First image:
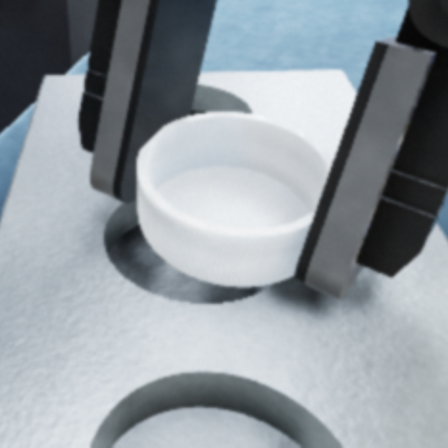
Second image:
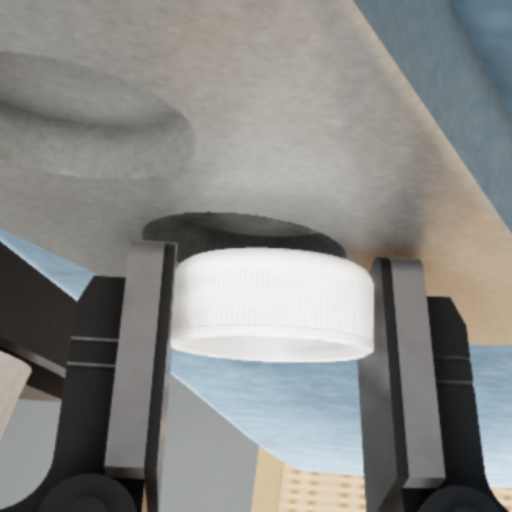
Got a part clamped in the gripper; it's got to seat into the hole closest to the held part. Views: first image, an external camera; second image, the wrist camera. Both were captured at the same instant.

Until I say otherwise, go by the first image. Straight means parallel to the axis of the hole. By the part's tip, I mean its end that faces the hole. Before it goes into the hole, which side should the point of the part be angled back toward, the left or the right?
It should be angled back toward the right.
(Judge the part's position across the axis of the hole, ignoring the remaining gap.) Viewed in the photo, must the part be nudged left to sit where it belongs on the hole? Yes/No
Yes
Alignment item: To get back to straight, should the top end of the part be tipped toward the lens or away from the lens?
The top end should be tipped 5° away from the lens.
